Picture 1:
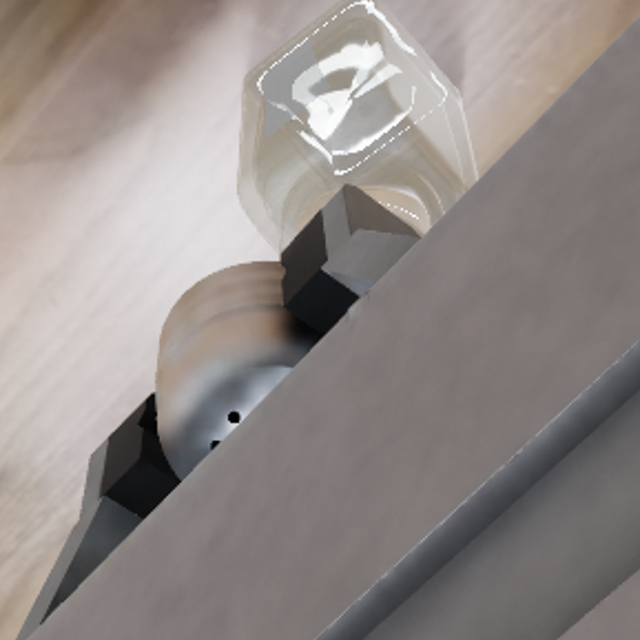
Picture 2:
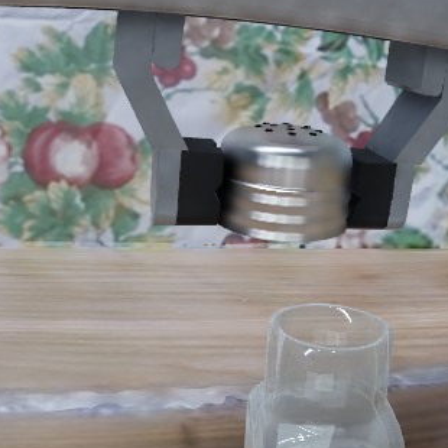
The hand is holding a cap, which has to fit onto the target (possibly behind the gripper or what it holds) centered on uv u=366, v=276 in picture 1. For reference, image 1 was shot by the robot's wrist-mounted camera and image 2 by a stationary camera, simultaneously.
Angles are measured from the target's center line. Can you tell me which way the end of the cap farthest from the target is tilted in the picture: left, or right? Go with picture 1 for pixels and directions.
Right
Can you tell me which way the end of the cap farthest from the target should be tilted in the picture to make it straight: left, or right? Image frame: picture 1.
Left
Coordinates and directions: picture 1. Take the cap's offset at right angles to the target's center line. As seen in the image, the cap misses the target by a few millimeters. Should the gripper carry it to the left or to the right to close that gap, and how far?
To the right, 16 mm
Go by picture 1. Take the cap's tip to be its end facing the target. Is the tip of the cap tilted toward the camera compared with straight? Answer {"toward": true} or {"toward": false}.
{"toward": true}
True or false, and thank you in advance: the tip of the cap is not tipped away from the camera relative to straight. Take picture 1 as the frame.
True
